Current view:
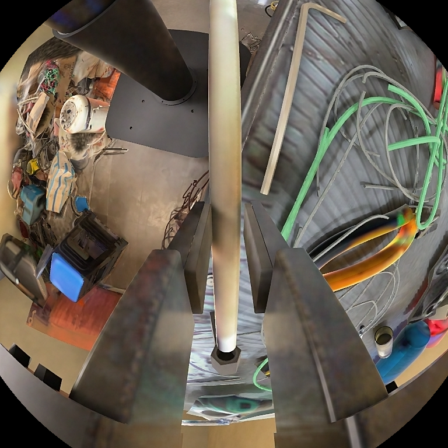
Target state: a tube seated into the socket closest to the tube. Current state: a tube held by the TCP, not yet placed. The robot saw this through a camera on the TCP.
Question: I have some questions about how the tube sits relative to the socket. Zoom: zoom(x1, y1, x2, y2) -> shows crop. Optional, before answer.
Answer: zoom(170, 290, 270, 390)
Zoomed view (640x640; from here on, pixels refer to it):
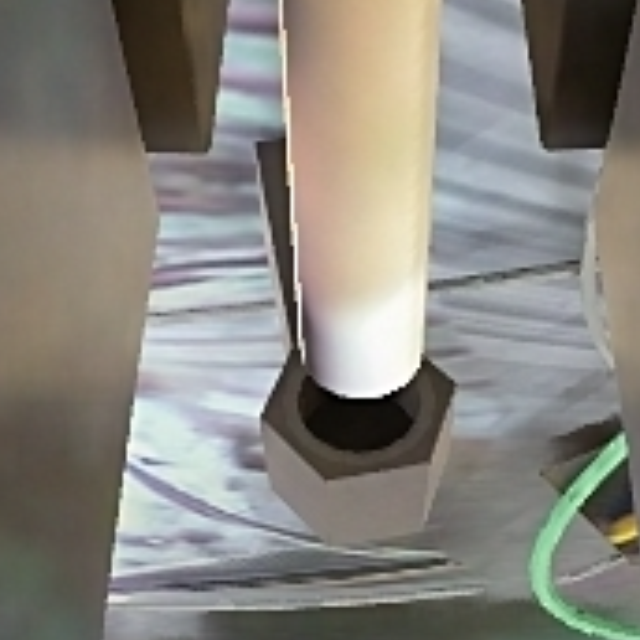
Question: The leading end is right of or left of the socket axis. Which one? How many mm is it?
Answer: Right, 0.4 mm
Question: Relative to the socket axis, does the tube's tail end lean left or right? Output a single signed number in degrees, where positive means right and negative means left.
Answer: 0
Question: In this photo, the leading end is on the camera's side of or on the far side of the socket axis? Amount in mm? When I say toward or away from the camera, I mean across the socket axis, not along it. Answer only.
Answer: Far side, 1.5 mm
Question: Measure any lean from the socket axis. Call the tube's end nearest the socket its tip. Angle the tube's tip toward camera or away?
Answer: away
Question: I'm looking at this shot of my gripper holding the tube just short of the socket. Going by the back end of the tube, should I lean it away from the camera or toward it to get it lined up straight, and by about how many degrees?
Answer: Toward the camera, 4°
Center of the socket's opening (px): [359, 400]
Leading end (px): [361, 352]
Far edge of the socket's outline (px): [358, 350]
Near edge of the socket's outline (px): [359, 453]
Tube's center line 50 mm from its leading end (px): [360, 68]
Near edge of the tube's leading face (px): [362, 401]
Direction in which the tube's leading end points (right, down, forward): [0.01, 0.95, 0.32]
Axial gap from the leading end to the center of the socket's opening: 10.8 mm
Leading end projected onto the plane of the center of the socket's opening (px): [362, 391]
